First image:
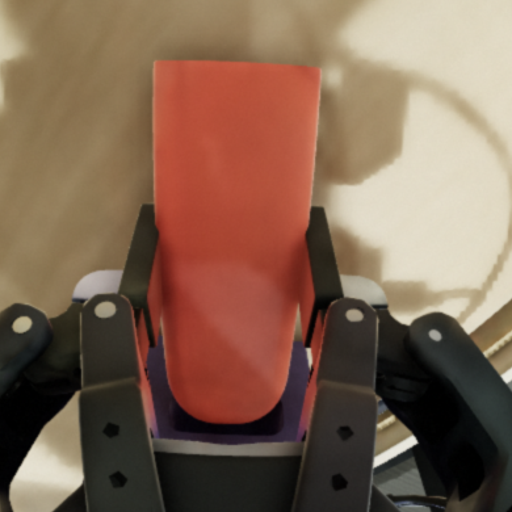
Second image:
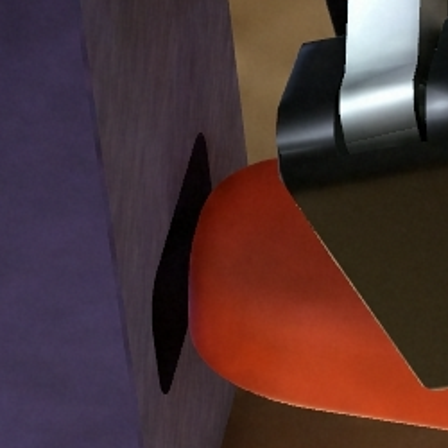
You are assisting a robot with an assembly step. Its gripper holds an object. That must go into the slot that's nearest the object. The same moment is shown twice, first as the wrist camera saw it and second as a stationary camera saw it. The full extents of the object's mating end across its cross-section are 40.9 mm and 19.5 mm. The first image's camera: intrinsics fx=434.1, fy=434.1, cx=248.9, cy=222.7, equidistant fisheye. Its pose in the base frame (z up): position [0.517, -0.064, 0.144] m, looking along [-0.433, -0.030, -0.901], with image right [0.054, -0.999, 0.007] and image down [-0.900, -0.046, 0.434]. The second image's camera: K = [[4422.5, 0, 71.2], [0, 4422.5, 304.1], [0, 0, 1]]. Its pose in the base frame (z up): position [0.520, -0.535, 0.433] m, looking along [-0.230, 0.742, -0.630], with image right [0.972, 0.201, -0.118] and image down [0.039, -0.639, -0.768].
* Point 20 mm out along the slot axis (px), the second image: (322, 266)
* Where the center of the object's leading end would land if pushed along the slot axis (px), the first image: (226, 412)
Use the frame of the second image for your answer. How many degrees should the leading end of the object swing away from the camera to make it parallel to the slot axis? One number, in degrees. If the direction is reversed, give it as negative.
5
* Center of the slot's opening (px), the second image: (183, 261)
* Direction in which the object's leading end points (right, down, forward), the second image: [-0.98, -0.13, 0.14]
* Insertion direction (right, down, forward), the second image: [-0.97, -0.04, 0.23]
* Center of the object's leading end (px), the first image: (227, 410)
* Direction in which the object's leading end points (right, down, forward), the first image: [-0.05, 0.95, 0.32]
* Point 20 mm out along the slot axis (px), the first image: (227, 375)
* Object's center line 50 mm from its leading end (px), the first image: (230, 288)
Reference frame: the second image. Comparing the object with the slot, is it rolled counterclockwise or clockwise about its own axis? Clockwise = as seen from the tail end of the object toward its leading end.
Counterclockwise
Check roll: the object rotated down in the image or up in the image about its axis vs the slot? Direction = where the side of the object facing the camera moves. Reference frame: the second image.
Down
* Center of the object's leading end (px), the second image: (194, 262)
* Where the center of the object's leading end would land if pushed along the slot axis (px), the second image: (183, 262)
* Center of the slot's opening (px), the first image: (226, 412)
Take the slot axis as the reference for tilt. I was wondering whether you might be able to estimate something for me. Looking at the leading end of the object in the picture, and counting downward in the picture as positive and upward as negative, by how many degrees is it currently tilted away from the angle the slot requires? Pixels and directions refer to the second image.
-5°
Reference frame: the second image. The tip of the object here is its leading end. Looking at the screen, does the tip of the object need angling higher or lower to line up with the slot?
Lower
